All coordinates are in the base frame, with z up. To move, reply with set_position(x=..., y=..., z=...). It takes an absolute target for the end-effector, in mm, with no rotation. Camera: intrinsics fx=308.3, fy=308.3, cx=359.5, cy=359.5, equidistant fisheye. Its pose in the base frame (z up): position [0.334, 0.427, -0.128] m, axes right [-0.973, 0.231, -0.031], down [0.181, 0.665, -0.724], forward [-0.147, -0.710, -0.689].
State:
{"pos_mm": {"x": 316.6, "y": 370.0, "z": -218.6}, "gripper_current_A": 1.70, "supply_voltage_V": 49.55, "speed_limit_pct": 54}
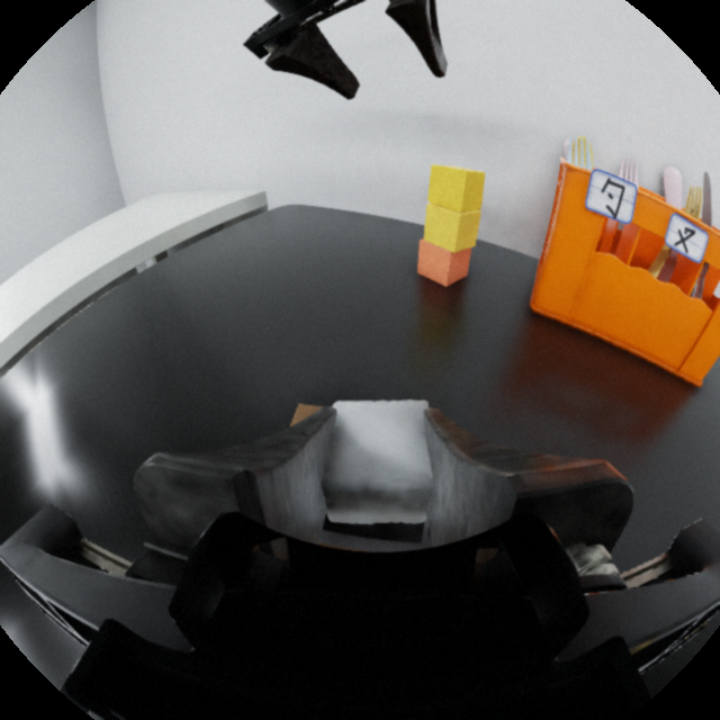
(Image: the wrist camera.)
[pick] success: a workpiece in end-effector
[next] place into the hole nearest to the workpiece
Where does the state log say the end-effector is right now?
{"x": 316.6, "y": 370.0, "z": -218.6}

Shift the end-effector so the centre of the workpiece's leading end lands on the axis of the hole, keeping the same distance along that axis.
set_position(x=316.6, y=371.0, z=-218.6)

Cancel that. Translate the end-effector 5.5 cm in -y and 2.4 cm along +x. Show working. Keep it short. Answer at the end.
Now at {"x": 316.6, "y": 370.0, "z": -218.6}
Move by {"x": 24.0, "y": -55.0, "z": 0.0}
x: 316.6 + 24.0 = 340.6
y: 370.0 - 55.0 = 315.0
z: -218.6 + 0.0 = -218.6
So: set_position(x=340.6, y=315.0, z=-218.6)
